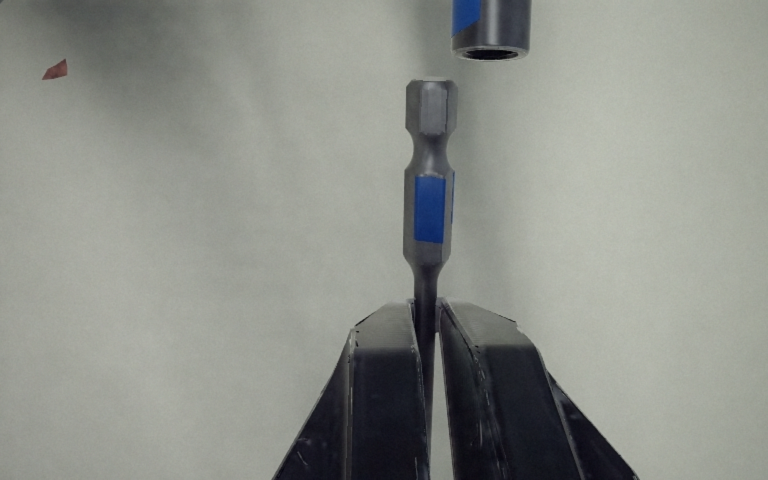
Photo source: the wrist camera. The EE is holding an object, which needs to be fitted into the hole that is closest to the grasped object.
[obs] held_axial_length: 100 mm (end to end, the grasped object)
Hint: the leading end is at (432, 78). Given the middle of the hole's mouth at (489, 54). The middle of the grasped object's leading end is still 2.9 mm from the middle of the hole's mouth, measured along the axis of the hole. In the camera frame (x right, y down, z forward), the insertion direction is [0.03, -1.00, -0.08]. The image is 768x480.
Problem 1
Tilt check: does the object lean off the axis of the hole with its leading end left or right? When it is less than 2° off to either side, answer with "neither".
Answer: neither

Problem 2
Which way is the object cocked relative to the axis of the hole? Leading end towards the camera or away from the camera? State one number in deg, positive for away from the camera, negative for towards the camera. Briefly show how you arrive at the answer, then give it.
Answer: If it were straight, the object would be seen about 82° from end-on
It's seen about 97° from end-on
Its back end leans 97 - 82 = 15° away from the camera, so its leading end points towards the camera
So: -15

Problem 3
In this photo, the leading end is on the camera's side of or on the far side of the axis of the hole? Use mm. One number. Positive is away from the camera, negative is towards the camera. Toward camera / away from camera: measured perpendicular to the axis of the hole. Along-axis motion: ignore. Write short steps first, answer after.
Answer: Leading end at (432, 78), hole at (489, 54)
Gap along the axis ≈ 2.9 mm
Pushed straight in, it lands at (433, 56)
Its miss has a component of 2.2 px away from the camera
Scale that way ≈ 1.35 px/mm
Offset = 2.2 / 1.35 = 1.6 mm
So: +1.6

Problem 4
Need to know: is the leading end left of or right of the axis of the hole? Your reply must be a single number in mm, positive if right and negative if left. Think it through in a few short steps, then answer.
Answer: Leading end at (432, 78), hole at (489, 54)
Gap along the axis ≈ 2.9 mm
Pushed straight in, it lands at (433, 56)
Its miss has a component of 56.8 px left
Scale that way ≈ 7.56 px/mm
Offset = 56.8 / 7.56 = 7.5 mm
So: -7.5
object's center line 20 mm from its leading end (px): (427, 219)
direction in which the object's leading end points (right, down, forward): [0.01, -0.94, -0.34]
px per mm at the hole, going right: 7.7
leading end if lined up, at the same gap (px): (489, 77)
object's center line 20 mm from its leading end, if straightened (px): (427, 226)
